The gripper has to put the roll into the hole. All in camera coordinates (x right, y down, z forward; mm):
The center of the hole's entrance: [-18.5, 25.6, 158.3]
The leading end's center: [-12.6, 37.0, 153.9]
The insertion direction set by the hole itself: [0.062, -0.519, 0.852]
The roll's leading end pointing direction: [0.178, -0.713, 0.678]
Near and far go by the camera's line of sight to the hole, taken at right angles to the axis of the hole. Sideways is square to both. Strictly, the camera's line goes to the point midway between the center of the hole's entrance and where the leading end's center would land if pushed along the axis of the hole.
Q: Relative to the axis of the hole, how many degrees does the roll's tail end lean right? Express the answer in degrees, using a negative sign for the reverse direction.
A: -4

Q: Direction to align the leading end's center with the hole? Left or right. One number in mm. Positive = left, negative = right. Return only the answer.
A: 7.9

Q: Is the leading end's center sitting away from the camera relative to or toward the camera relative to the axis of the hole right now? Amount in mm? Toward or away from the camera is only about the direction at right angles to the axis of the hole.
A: Away, 5.9 mm

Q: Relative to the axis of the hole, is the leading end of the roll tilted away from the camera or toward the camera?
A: Toward
